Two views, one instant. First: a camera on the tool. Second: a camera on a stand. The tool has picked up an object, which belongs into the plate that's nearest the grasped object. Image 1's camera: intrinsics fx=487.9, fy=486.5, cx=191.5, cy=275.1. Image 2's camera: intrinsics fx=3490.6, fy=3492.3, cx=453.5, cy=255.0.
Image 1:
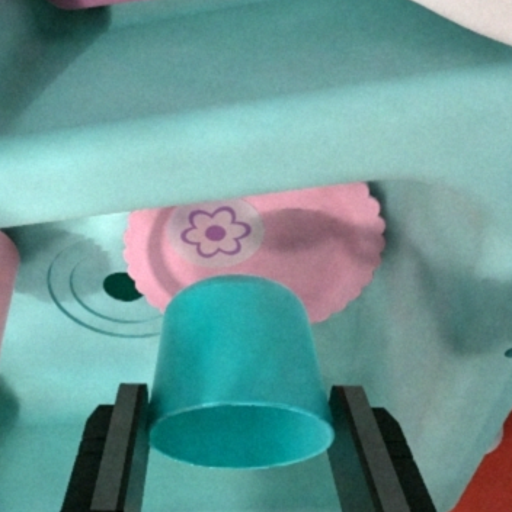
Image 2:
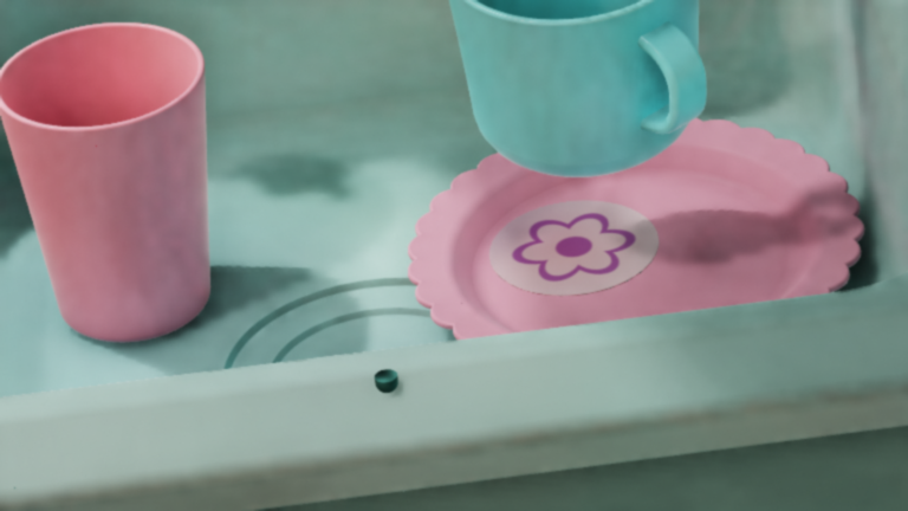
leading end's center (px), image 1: [233, 308]
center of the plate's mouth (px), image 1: [246, 259]
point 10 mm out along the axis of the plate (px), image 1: [247, 279]
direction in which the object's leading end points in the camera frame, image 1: [0.02, -0.79, 0.61]
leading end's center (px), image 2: [587, 120]
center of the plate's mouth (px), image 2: [624, 240]
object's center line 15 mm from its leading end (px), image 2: [581, 59]
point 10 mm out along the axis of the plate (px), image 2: [621, 198]
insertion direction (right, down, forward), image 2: [0.10, 0.83, 0.55]
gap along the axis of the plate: 26.0 mm
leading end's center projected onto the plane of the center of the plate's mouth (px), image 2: [597, 232]
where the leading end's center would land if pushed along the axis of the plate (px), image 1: [231, 251]
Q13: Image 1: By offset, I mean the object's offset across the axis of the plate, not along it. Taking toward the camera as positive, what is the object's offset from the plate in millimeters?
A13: 4.1 mm
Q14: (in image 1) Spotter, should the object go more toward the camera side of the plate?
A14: No
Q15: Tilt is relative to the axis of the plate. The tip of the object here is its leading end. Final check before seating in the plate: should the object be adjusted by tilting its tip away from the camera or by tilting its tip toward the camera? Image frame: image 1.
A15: It should be adjusted by tilting its tip 6° away from the camera.
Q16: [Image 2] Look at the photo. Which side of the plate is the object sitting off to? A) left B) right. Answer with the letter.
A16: A
